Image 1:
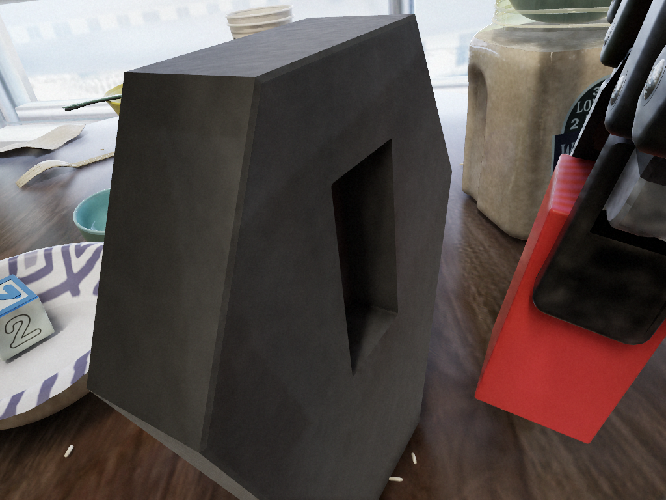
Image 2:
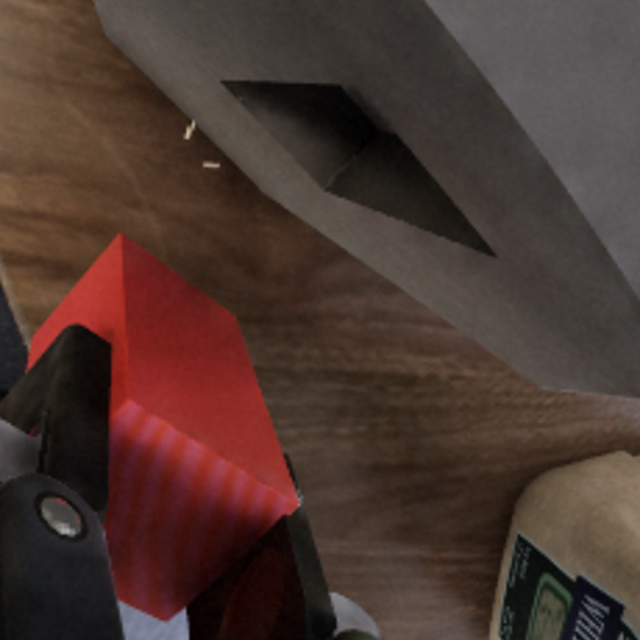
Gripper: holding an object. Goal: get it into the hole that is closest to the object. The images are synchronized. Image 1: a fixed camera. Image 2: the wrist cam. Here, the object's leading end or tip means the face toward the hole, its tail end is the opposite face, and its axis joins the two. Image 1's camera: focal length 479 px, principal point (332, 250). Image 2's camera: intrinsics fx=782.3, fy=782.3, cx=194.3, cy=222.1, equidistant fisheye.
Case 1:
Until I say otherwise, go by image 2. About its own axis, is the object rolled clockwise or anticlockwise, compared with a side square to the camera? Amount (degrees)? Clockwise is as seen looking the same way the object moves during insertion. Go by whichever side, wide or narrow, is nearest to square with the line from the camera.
clockwise, 23°
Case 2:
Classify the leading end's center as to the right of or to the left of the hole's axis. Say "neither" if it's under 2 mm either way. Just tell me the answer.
right
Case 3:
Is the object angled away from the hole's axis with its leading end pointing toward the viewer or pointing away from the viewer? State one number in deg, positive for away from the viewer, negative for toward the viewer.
-12
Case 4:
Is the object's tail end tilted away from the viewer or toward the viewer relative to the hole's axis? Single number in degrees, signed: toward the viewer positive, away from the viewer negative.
-12
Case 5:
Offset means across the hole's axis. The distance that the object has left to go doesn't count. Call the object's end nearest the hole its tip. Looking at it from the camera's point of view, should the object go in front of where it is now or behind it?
front
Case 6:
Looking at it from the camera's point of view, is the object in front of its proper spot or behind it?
behind
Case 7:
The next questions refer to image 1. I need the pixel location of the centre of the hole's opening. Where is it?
(371, 262)
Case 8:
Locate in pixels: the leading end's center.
(514, 282)
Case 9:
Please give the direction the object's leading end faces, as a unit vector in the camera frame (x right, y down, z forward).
[-0.90, -0.31, 0.30]
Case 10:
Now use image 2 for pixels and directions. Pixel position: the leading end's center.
(196, 346)
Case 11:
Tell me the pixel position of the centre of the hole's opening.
(335, 152)
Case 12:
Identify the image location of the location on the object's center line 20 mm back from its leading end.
(119, 429)
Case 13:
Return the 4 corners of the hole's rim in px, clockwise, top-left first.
(217, 79), (354, 85), (500, 260), (324, 191)
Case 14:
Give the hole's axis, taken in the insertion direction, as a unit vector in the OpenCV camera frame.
[0.69, -0.73, 0.03]
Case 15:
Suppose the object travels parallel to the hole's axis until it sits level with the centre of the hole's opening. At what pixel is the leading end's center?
(356, 174)
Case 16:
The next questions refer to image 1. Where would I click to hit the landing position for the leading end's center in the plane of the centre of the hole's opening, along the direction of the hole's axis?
(379, 251)
